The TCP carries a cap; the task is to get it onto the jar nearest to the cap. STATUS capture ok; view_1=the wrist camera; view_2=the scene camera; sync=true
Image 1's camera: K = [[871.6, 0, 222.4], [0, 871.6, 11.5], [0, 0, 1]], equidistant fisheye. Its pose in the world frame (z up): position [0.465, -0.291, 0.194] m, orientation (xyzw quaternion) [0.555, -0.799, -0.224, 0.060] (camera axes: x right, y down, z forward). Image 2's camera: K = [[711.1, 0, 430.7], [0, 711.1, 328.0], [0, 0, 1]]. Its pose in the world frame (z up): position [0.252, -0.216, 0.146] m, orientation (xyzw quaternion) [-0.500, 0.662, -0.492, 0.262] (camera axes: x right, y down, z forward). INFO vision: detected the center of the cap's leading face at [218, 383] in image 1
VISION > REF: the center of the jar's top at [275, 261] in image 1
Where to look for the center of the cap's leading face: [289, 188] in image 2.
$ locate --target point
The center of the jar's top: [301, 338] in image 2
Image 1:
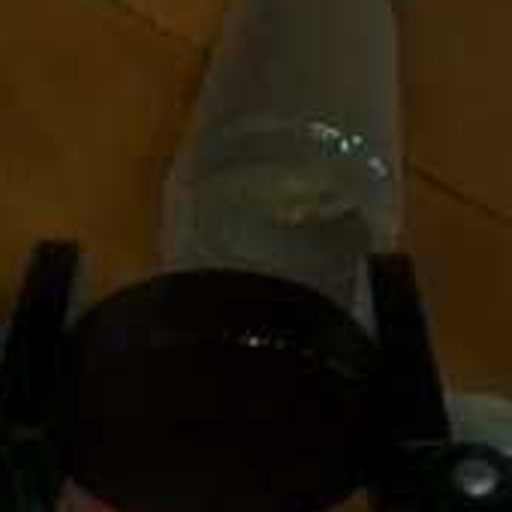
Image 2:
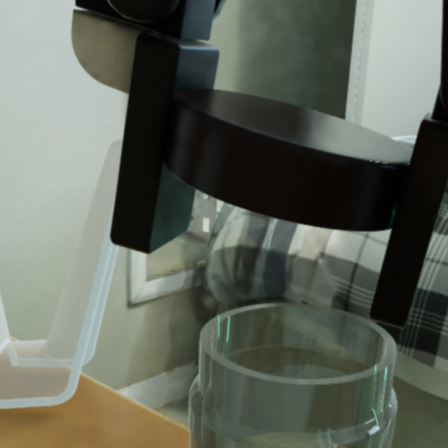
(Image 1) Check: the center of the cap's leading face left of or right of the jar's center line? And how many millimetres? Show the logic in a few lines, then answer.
Leading end at [218, 383], jar at [275, 261]
Gap along the axis ≈ 29.2 mm
Pushed straight on, it lands at [246, 248]
Its miss has a component of 30.8 px left
Scale that way ≈ 6.14 px/mm
Offset = 30.8 / 6.14 = 5.0 mm
Final answer: 5.0 mm left
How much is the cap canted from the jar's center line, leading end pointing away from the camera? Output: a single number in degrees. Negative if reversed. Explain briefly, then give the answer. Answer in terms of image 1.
If it were straight, the cap would be seen about 51° from end-on
It's seen about 50° from end-on
Its back end leans 51 - 50 = 1° towards the camera, so its leading end points away from the camera
Final answer: 1
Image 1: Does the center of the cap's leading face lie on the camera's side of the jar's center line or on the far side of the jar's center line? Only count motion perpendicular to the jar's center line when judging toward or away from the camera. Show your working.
Image 1: leading end at [218, 383], jar at [275, 261]
Image 2: leading end at [289, 188], jar at [301, 338]
Let g be the gap along the axis, d the offset away from image 1's camera, and s the offset to the right in image 1
s ≈ -5.0 mm
In image 1 it looks 18.2 mm out along the axis: 0.67 g + 0.74 d + 0.02 s = 18.2
In image 2 it looks 27.8 mm out along the axis: 0.91 g - 0.4 d - 0.1 s = 27.8
Solving: g = 29.2 mm, d = -1.7 mm
Final answer: Camera's side
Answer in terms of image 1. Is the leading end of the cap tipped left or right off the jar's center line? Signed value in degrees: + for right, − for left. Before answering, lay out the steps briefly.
Leading end at [218, 383]
10 mm back along its center line: [217, 440]
If it were straight, that would be at [206, 439]
The difference has a component of 10.6 px right
At about 7.76 px/mm, that's 10.6 / 7.76 = 1.4 mm
Its back end leans asin(1.4 / 10) = 8° that way, so its leading end points left
Final answer: -8
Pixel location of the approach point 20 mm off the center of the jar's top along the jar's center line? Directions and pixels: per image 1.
[261, 349]
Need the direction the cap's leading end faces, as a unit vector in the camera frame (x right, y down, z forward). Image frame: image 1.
[0.01, -0.43, 0.90]
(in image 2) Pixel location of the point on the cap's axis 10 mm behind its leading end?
[301, 135]
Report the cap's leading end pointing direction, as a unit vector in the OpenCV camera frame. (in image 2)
[-0.28, 0.89, 0.37]
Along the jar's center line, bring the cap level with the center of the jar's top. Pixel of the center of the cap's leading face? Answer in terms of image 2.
[279, 331]
